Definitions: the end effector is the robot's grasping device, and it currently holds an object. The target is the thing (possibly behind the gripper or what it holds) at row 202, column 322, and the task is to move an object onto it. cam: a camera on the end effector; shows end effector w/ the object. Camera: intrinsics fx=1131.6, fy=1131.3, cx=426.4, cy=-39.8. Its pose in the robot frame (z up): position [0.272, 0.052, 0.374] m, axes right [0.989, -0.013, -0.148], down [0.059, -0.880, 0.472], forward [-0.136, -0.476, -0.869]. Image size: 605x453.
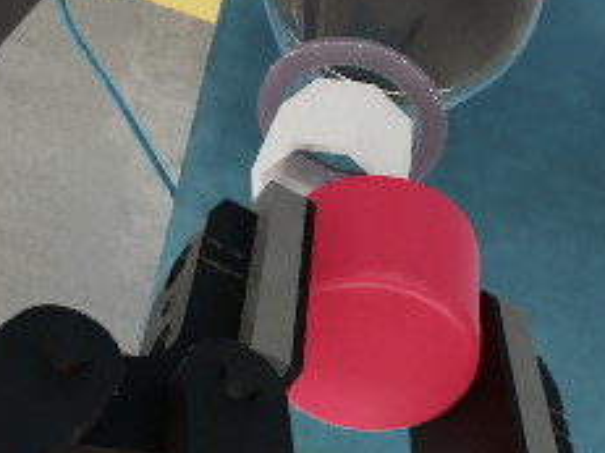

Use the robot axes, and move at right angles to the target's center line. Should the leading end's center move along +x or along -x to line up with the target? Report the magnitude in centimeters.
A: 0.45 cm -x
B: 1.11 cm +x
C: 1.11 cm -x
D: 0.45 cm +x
C

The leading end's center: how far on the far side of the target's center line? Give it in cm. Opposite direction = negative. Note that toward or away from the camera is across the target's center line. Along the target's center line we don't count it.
-0.36

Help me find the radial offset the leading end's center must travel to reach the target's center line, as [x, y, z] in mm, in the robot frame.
[-11.1, -0.7, 0.0]

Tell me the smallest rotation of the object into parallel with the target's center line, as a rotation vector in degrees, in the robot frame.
[0, -7, 0]

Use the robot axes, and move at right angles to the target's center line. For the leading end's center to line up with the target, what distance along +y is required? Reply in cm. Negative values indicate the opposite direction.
-0.07

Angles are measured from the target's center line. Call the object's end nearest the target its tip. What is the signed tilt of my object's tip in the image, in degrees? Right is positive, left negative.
-7°

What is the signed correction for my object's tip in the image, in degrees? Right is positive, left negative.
7°

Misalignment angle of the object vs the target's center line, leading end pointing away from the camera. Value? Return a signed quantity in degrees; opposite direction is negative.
2

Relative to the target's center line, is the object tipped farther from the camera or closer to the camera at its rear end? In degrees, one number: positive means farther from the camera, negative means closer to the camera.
-2

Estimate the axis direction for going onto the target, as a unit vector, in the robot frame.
[0.00, 0.00, -1.00]

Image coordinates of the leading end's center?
(377, 254)

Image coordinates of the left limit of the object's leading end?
(279, 232)

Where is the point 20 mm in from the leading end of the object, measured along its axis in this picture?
(367, 358)

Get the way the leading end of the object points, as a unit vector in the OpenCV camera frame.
[0.03, -0.47, 0.88]

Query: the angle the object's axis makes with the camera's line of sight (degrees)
43 deg

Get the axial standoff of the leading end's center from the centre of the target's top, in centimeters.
1.13 cm

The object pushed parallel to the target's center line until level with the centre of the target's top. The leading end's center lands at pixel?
(390, 204)
